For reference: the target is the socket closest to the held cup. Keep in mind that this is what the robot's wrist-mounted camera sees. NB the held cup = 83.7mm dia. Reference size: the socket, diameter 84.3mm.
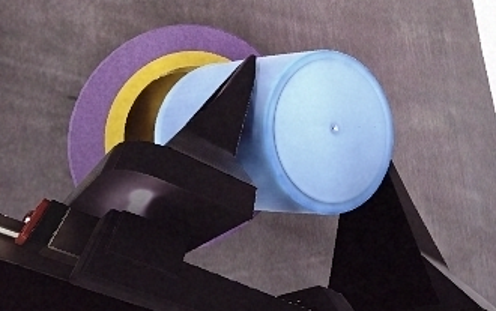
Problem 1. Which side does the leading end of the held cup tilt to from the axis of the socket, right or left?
left

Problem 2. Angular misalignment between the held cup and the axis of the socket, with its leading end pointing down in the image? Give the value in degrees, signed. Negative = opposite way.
2.5

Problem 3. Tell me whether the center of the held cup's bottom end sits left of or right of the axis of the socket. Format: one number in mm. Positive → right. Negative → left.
13.3

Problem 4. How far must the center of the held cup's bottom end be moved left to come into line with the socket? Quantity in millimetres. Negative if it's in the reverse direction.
13.3
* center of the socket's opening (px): (195, 130)
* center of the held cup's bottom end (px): (227, 131)
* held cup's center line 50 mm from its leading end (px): (264, 130)
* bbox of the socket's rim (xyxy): [124, 66, 256, 200]
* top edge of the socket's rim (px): (198, 66)
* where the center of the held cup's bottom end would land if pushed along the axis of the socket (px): (216, 130)
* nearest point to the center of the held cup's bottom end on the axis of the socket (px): (205, 132)
